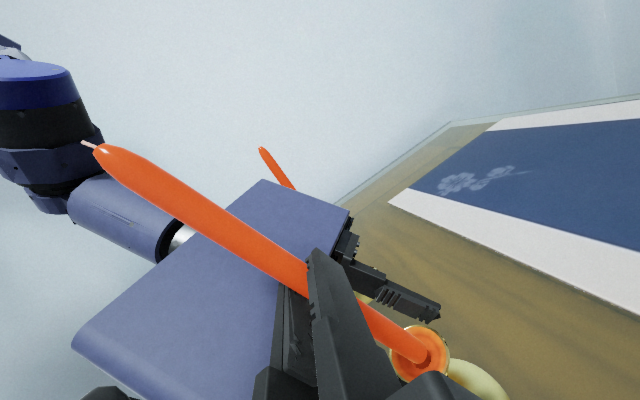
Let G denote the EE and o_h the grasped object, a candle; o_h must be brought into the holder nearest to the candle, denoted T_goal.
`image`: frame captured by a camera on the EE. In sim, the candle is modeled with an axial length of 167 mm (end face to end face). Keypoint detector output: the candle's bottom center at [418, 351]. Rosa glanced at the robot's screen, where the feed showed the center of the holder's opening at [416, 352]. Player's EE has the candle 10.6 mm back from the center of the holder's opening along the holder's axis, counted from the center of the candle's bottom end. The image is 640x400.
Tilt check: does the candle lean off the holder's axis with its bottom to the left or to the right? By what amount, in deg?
15° right
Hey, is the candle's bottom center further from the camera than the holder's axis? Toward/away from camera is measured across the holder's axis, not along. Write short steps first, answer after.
Bottom at [418, 351], holder at [416, 352]
Gap along the axis ≈ 10.6 mm
Pushed straight in, it lands at [425, 363]
Its miss has a component of 13.9 px nearer to the camera
Scale that way ≈ 1.89 px/mm
Offset = 13.9 / 1.89 = 7.4 mm
Answer: No
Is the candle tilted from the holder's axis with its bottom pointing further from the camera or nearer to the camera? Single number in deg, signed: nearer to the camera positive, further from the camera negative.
-4
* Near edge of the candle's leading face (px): [425, 361]
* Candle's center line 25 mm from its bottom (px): [390, 334]
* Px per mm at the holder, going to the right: 1.7
